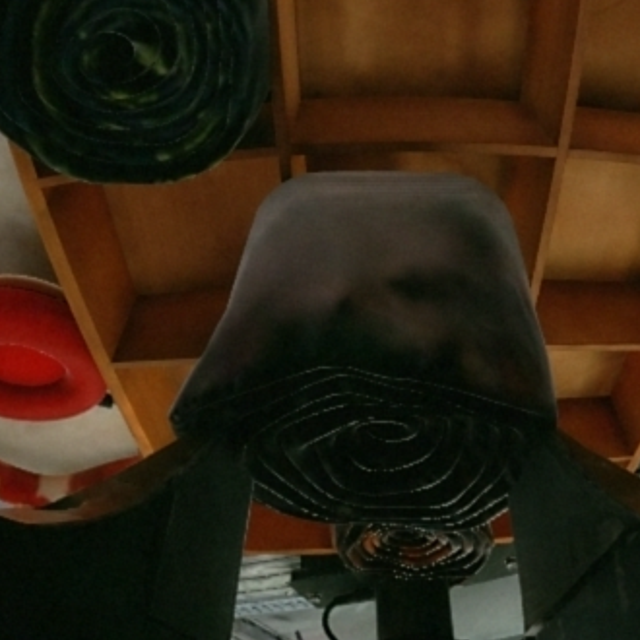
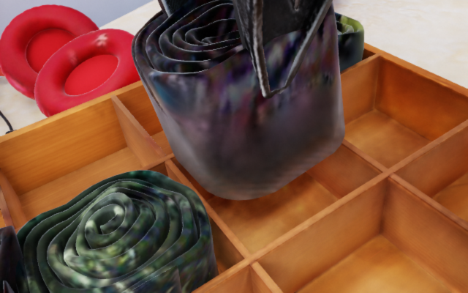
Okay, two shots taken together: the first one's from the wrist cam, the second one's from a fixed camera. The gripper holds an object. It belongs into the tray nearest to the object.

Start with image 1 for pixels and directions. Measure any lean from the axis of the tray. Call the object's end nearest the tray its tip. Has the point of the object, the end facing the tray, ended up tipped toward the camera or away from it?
Toward the camera
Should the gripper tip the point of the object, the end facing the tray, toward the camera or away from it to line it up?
Away from it
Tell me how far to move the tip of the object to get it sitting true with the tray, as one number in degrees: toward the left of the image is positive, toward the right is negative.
5°
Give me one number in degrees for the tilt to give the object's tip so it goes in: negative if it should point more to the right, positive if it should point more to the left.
+5°
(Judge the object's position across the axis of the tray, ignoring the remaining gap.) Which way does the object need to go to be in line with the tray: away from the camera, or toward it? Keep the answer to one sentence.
It needs to go away from the camera.
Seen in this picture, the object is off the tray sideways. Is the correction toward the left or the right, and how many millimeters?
Toward the right, 13.8 mm
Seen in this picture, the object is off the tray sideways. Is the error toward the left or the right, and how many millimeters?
Toward the left, 13.8 mm
